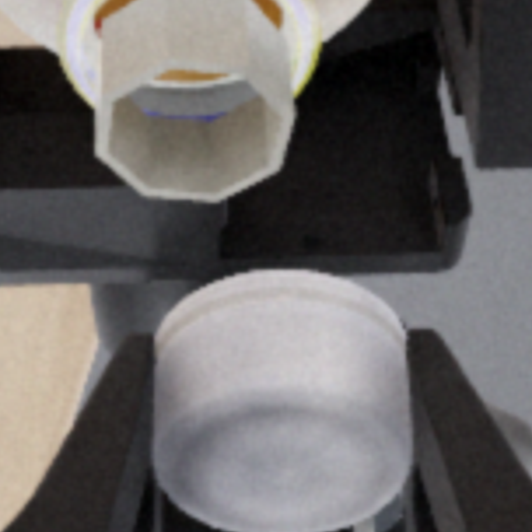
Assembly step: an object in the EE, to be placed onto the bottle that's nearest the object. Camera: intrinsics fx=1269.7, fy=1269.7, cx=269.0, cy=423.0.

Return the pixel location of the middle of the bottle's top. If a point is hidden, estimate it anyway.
(194, 135)
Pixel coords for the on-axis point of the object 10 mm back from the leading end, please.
(281, 428)
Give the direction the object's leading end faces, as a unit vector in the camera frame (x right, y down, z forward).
[-0.01, -0.79, 0.61]
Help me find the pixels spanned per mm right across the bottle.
8.6
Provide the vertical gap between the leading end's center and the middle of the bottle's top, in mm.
23.3 mm
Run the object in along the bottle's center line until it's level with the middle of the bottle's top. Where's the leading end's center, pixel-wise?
(267, 207)
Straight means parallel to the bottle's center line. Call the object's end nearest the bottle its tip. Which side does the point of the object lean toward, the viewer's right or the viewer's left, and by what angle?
The viewer's right, 3°
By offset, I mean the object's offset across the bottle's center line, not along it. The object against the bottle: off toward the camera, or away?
away
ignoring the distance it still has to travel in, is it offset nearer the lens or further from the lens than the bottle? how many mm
further from the lens, 13.5 mm
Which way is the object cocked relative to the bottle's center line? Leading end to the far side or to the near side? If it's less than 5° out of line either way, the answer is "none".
far side
